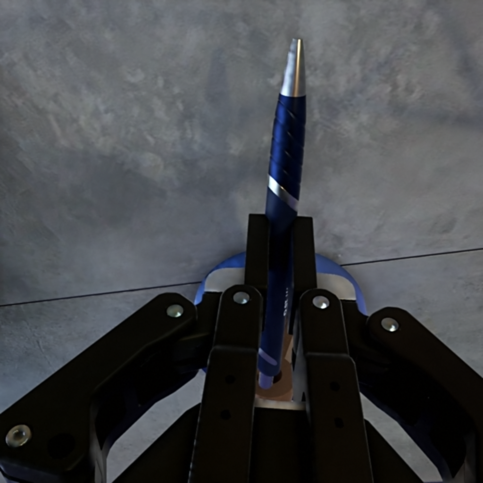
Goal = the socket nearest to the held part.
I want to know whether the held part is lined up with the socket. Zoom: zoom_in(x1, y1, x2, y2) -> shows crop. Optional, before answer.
zoom_in(180, 290, 330, 440)
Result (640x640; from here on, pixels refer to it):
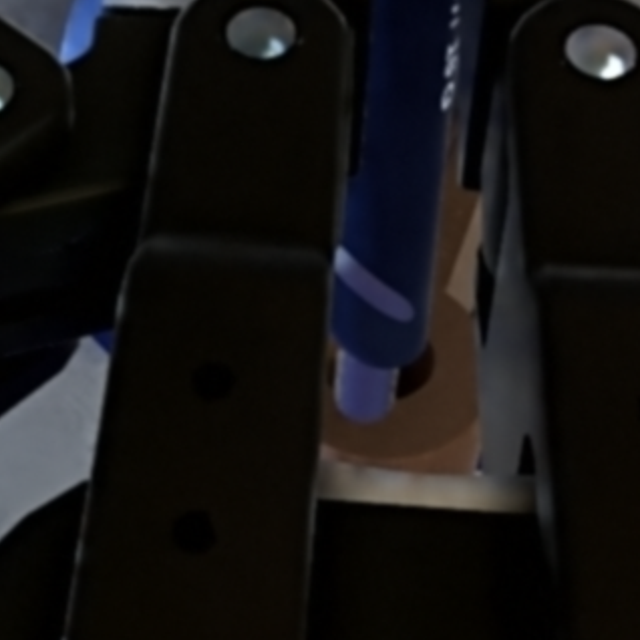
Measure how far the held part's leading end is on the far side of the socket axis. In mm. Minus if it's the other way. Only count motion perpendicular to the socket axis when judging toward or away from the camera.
-12.7
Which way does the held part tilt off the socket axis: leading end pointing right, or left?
right
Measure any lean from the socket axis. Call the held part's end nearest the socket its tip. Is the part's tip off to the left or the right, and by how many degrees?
The right, 3°
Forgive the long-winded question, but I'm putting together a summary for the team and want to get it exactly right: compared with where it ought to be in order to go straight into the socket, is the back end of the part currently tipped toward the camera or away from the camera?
Away
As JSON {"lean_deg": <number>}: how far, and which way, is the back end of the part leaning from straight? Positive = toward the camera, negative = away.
{"lean_deg": -4}
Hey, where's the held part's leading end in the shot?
x=363, y=405
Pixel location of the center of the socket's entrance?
x=376, y=358
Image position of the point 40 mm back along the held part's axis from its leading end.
x=391, y=111
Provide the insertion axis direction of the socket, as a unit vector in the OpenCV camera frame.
[-0.07, 0.79, 0.61]
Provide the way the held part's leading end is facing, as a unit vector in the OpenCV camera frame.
[-0.04, 0.84, 0.54]
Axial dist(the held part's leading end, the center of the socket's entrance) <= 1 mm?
no
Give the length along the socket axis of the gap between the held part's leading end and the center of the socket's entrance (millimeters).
8.2 mm
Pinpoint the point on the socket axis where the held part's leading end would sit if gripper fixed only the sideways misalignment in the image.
x=384, y=310
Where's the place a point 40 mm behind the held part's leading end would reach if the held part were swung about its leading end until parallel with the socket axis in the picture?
x=406, y=137
